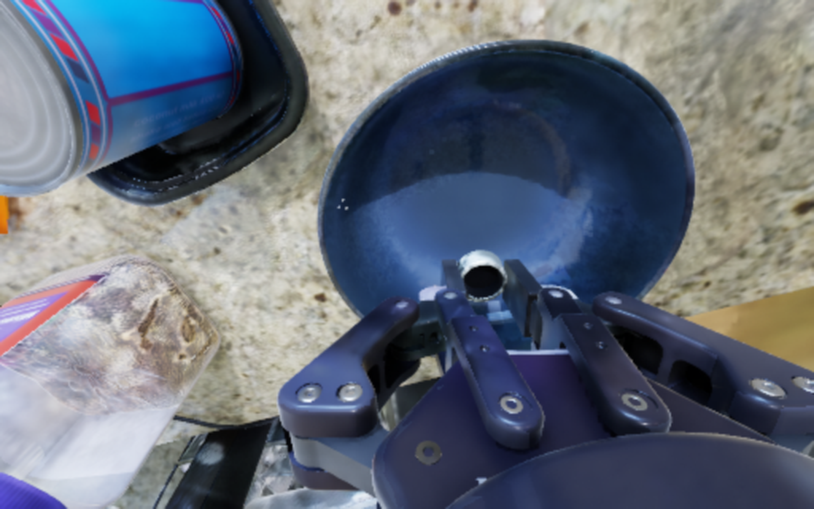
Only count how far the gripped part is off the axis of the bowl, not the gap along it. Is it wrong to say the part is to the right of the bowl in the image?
Yes
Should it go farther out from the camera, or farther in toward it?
Farther in toward the camera, 7.5 mm.
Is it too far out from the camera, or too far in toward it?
Too far out from the camera, 7.5 mm.
